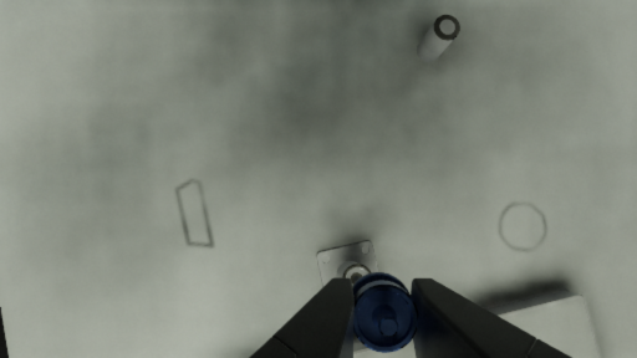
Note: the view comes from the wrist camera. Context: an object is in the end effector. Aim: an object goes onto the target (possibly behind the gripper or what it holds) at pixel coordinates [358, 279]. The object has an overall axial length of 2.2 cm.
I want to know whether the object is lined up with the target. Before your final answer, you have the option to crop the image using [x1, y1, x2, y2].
[320, 220, 450, 350]
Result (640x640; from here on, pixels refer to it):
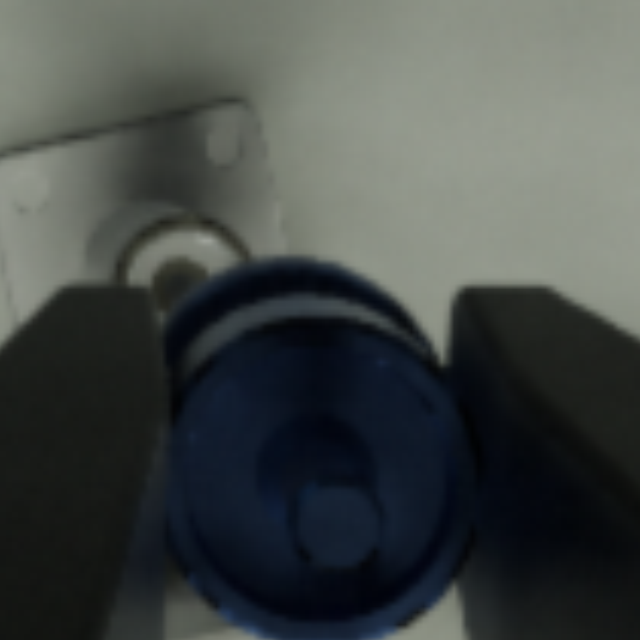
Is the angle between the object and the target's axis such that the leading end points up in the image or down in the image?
Up
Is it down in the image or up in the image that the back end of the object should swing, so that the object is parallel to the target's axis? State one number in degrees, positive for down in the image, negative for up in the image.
-3
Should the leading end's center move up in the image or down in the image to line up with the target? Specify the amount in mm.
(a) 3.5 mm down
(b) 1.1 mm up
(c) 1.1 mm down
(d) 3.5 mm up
d
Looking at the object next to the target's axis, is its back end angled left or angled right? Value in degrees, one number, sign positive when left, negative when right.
6
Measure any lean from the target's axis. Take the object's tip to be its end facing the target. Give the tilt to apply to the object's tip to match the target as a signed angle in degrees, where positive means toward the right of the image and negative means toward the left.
-6°
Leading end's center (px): (288, 412)
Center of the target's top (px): (187, 292)
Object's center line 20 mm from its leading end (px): (332, 512)
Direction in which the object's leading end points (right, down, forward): [0.04, 0.06, 1.00]
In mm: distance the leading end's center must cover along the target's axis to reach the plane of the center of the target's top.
Hard to tell when looking along the axis: roughly 10 to 25 mm. A look from the side would settle it.
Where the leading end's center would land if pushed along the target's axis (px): (211, 355)
